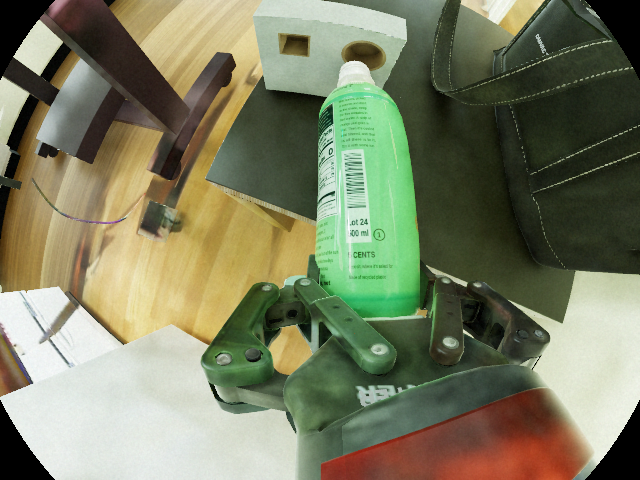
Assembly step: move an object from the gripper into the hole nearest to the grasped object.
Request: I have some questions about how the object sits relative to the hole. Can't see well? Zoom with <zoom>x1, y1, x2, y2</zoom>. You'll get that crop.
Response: <zoom>280, 20, 460, 200</zoom>
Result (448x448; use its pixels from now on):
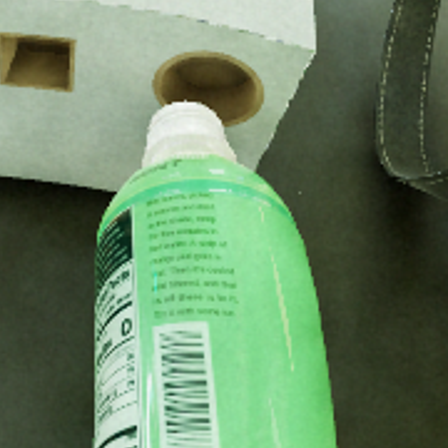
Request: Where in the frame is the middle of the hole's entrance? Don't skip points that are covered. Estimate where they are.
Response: (208, 91)
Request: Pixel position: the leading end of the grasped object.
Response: (184, 125)
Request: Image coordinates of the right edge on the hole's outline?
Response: (256, 99)
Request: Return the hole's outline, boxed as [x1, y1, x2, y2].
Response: [160, 56, 257, 122]
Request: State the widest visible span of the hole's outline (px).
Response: 98
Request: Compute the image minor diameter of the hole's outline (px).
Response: 66
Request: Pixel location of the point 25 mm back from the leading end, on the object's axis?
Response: (189, 170)
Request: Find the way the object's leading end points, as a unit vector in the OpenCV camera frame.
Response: [0.01, -0.98, 0.17]
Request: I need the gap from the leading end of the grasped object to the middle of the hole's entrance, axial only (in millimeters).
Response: 11.6
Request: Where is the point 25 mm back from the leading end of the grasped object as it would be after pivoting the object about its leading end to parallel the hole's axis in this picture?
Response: (177, 174)
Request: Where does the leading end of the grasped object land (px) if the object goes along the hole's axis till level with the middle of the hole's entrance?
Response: (187, 105)
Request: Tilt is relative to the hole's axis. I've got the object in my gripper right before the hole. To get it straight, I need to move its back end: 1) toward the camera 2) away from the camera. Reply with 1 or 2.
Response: 2
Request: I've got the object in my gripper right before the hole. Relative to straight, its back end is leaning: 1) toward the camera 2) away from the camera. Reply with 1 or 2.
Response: 1
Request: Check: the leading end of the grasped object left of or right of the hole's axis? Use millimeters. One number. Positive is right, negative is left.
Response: -6.8
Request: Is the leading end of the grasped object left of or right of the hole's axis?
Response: Left
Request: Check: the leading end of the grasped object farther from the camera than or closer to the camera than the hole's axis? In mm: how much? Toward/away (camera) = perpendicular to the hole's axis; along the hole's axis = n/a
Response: 9.6 mm farther
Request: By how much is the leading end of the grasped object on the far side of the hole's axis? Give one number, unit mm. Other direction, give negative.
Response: 9.6
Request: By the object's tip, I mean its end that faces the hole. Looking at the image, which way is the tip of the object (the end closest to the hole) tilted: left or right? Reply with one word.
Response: left
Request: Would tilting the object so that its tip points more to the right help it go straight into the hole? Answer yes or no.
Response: yes
